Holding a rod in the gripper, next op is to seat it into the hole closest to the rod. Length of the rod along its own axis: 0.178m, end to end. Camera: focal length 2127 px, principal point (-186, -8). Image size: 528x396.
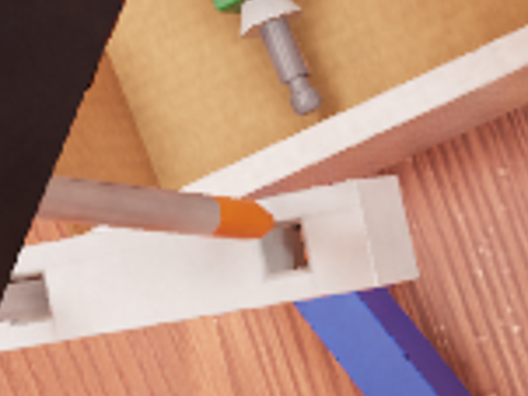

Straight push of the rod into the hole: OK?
No. Tilt the rod's back end 6° down in the image and 8° towards the camera, pivoting on its leading end. Move the rod 3.7 mm down in the image. Then slide it straight in.
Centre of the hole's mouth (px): (281, 249)
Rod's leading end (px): (267, 222)
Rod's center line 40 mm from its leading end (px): (73, 200)
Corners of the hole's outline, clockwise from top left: (255, 230), (298, 221), (309, 269), (264, 277)
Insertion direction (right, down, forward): [0.61, 0.06, 0.79]
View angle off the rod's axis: 34°
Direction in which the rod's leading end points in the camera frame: [0.71, 0.14, 0.69]
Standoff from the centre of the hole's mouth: 4.3 mm
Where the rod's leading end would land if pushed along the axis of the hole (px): (282, 221)
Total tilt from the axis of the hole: 10°
